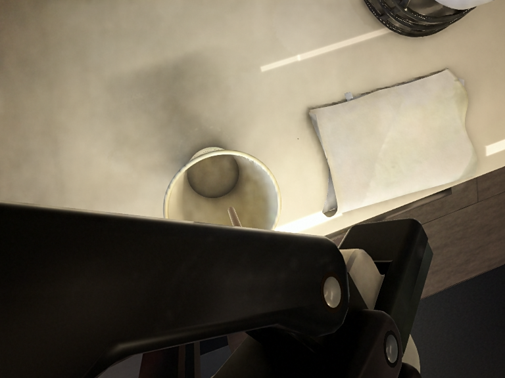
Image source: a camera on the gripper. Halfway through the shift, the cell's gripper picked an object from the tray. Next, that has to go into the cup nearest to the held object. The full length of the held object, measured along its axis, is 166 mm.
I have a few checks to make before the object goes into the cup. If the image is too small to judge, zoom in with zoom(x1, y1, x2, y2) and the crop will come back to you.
zoom(120, 110, 330, 320)
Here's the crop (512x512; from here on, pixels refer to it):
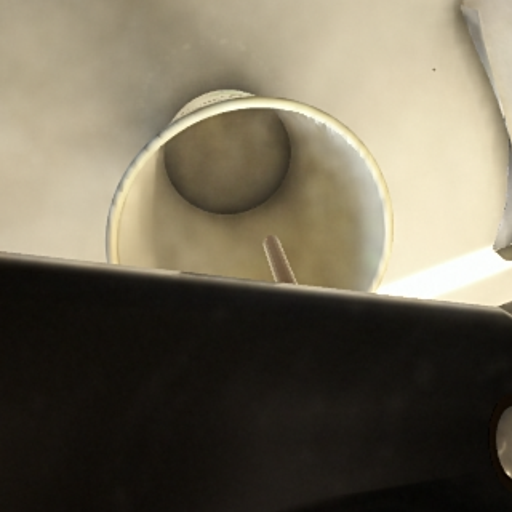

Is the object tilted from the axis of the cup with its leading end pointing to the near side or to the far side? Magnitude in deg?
7° to the far side

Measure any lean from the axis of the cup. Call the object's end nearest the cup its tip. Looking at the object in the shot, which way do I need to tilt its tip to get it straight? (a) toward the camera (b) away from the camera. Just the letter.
a
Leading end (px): [270, 242]
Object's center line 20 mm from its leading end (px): [277, 259]
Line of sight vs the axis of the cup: 21°
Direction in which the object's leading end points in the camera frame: [-0.16, -0.17, 0.97]
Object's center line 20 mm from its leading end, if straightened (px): [280, 267]
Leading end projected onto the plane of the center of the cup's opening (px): [268, 235]
